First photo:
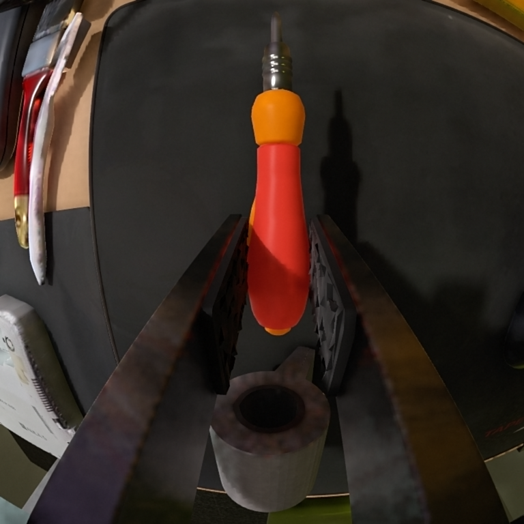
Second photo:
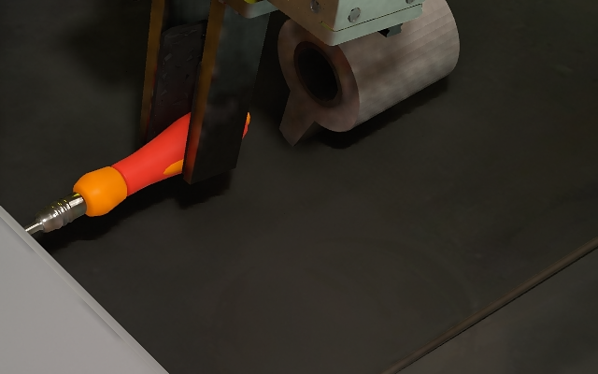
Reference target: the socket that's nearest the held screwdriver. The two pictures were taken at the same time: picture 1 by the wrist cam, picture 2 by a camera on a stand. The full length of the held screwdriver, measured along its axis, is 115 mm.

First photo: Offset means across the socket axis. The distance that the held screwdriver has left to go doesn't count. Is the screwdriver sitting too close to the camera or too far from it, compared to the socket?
Too far
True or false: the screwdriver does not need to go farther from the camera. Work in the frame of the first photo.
True
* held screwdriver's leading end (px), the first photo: x=277, y=332
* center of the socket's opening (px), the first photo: x=268, y=406
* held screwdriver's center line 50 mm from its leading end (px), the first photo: x=278, y=186
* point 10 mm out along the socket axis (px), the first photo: x=268, y=389
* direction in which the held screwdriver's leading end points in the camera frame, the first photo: [0.01, 0.97, 0.25]
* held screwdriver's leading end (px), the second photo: x=246, y=112
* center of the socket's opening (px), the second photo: x=317, y=75
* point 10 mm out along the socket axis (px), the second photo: x=298, y=85
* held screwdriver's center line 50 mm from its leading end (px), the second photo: x=145, y=167
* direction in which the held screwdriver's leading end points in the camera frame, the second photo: [0.76, -0.44, 0.48]
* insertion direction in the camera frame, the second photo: [0.76, -0.43, 0.49]
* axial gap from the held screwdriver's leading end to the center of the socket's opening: 34.8 mm
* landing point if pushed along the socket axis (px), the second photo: x=312, y=76
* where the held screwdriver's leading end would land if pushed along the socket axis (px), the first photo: x=276, y=402
